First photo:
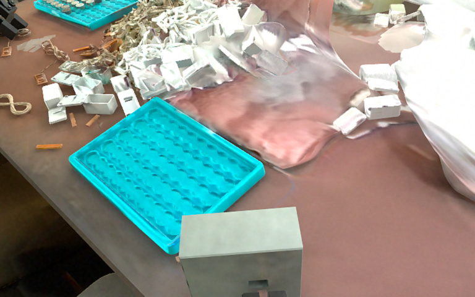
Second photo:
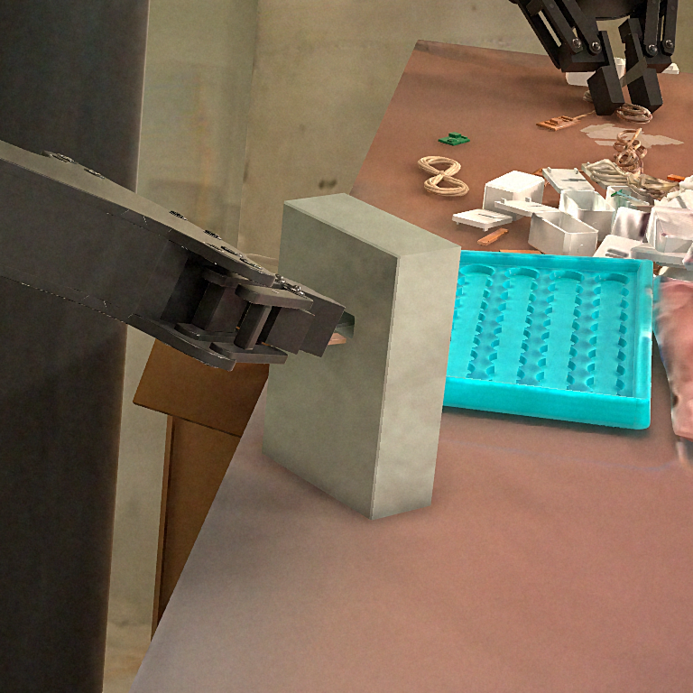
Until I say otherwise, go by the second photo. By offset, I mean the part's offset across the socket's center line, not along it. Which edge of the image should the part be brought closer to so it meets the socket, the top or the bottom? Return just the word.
top

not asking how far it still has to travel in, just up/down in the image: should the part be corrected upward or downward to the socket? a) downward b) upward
b

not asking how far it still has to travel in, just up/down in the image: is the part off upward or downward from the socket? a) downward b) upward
a
